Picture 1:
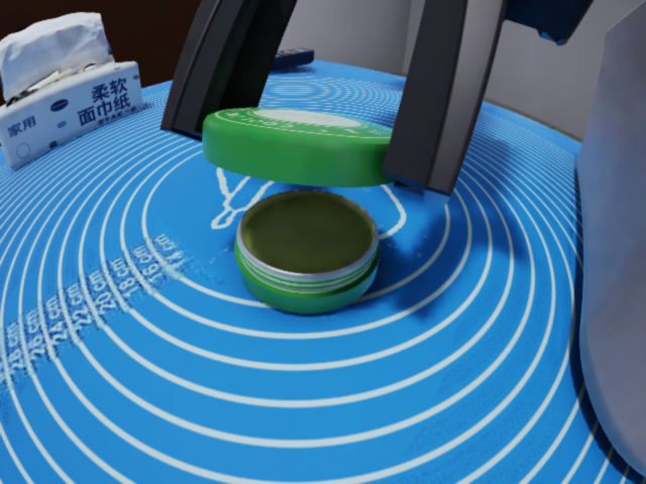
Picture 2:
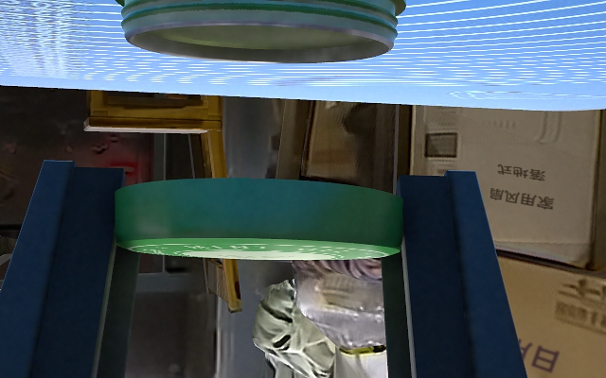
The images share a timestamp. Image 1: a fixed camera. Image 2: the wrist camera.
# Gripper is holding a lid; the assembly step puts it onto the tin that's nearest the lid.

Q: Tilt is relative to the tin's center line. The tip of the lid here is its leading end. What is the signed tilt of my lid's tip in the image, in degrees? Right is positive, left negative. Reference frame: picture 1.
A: -5°

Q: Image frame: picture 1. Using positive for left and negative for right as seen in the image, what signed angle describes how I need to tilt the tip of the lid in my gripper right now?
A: -5°

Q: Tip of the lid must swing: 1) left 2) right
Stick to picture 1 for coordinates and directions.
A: 2

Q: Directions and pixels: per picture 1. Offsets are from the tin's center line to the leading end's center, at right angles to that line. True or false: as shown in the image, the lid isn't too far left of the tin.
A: False

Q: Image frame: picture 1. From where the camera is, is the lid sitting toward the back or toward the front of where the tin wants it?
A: front

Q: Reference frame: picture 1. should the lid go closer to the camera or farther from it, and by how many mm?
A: farther from the camera, 4.3 mm

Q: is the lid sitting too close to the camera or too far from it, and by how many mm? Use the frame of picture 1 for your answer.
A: too close to the camera, 4.3 mm

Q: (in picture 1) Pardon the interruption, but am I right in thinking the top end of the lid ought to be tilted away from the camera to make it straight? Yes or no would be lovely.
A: No

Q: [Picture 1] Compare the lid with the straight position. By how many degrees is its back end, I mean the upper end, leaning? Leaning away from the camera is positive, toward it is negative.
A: +11°
